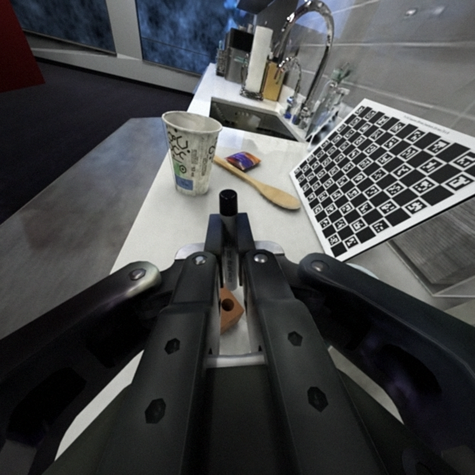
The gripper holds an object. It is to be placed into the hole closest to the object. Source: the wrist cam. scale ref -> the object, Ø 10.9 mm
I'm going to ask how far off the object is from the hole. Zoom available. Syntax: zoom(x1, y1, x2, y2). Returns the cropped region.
zoom(170, 250, 270, 350)
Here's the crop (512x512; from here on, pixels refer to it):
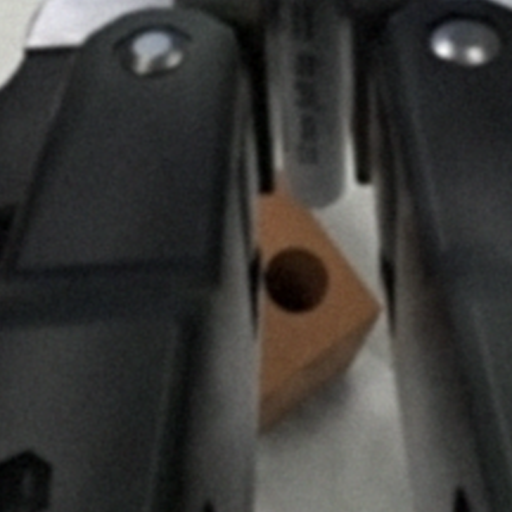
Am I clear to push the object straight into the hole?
No. Swing the object's back end 10° right and 4° away from the camera, pivoting on its bottom. Move the object 3.1 mm right and 3.0 mm toward the camera. Then slide it straight in.
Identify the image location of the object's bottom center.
[315, 178]
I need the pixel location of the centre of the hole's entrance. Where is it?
[296, 279]
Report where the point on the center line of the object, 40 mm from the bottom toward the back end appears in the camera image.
[309, 29]
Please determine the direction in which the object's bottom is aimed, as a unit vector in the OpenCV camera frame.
[-0.01, 0.69, 0.72]
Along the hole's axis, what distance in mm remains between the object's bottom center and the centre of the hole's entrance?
31.3 mm
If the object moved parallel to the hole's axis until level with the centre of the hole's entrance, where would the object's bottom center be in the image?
[286, 259]
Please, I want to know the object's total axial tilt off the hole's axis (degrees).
11°
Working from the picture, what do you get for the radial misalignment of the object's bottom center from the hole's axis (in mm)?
4.3 mm
